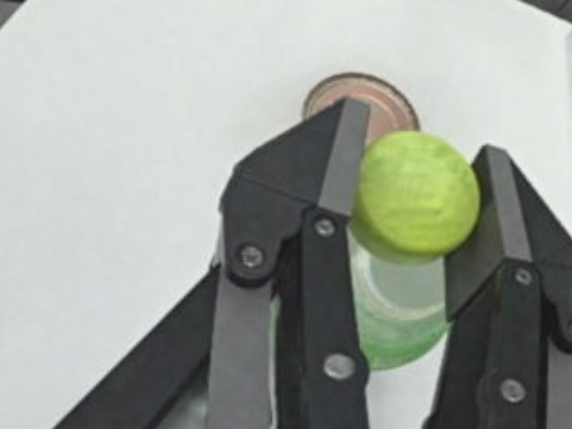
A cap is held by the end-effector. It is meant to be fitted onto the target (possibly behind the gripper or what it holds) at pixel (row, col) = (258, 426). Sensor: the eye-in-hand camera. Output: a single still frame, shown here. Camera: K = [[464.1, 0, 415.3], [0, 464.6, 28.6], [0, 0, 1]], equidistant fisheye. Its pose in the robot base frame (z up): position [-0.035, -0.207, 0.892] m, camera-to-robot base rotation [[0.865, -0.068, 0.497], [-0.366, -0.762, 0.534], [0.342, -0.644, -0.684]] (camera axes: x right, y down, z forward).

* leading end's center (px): [404, 204]
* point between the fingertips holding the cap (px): [409, 164]
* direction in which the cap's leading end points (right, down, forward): [-0.33, 0.62, 0.71]
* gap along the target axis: 18 mm
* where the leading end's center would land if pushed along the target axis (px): [382, 226]
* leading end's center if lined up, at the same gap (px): [453, 240]
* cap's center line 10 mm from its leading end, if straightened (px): [419, 189]
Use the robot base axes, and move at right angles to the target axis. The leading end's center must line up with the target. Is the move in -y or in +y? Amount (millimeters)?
-y, 12 mm
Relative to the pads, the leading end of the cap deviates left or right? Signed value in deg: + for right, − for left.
1.0
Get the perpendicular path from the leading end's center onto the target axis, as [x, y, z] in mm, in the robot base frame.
[8.4, -12.0, 0.0]
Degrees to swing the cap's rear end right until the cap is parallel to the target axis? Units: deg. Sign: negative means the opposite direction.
1.0
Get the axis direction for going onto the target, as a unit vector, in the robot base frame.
[0.00, 0.00, -1.00]
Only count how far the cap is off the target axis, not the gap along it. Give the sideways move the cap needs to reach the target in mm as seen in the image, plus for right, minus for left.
+12 mm
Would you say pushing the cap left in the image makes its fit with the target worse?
Yes
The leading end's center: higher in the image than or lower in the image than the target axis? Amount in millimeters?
higher, 8 mm
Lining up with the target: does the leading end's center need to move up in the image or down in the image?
down
